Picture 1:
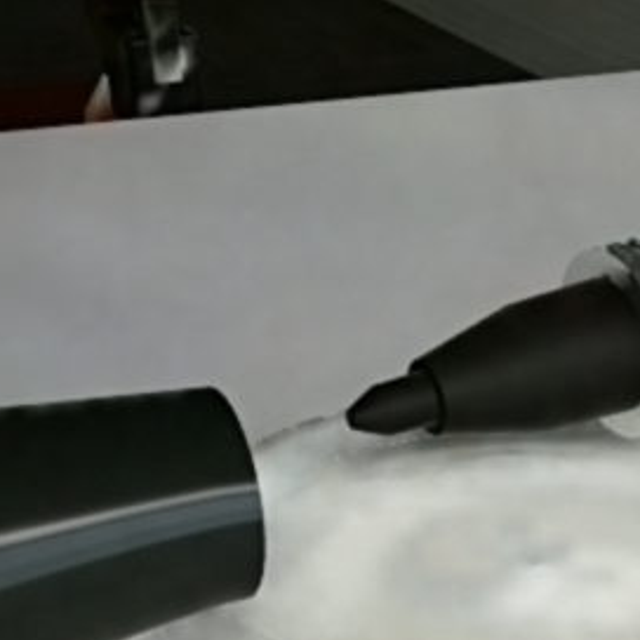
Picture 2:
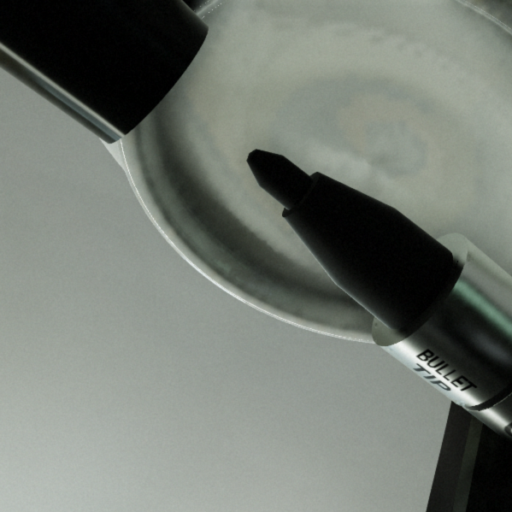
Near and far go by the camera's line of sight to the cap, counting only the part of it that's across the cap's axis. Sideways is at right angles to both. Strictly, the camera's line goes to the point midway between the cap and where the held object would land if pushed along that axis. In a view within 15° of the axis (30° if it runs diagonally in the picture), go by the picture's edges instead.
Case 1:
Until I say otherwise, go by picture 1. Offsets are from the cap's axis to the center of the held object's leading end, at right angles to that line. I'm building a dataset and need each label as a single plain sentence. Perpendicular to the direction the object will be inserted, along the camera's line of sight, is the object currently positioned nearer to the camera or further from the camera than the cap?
It is positioned further from the camera.
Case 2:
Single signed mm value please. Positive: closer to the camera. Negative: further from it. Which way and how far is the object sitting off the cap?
-1.6
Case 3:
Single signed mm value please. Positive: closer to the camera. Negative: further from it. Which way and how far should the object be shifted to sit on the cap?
1.6
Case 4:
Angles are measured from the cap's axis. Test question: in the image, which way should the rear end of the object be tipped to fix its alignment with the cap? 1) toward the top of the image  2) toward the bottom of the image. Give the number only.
2
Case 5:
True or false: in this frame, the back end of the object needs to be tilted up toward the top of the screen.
False
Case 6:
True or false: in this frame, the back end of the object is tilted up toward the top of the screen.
True
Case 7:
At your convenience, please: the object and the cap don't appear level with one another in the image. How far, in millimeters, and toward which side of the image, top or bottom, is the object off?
Toward the top, 3.7 mm
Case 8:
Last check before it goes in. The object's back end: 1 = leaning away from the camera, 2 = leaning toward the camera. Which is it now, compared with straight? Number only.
1
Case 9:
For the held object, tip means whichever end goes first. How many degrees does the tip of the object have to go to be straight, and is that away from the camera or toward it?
2.9°, away from the camera
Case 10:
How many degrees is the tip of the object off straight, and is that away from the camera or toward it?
2.9°, toward the camera
